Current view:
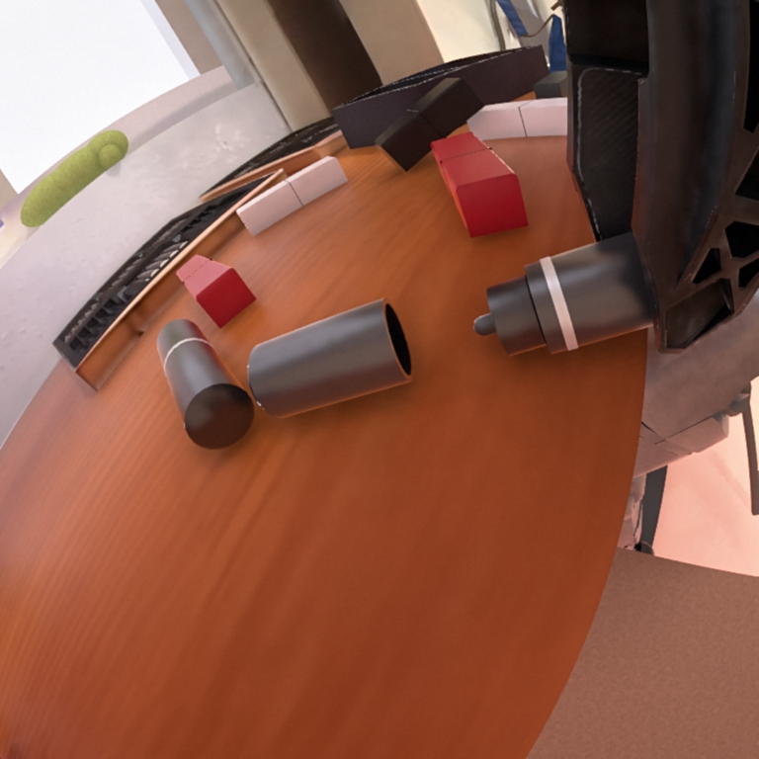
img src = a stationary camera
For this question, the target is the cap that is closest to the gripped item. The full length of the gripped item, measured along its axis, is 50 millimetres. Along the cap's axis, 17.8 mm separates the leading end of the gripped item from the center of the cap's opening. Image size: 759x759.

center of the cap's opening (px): (398, 339)
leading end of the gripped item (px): (474, 329)
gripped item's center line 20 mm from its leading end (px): (553, 304)
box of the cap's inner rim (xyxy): [384, 303, 411, 375]
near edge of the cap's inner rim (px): (390, 341)
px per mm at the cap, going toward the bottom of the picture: 4.2
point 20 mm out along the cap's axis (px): (479, 314)
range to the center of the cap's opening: 9.1 cm
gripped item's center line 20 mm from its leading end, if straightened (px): (552, 306)
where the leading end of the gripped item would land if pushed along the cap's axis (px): (404, 350)
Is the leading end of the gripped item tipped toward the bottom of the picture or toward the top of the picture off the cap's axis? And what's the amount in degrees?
down, 1 degree
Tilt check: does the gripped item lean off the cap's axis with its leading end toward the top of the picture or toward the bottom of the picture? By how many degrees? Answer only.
down, 1 degree
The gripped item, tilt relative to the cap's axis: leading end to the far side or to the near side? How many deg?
far side, 14 degrees
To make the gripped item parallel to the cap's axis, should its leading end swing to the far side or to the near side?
near side
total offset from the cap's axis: 3.8 mm
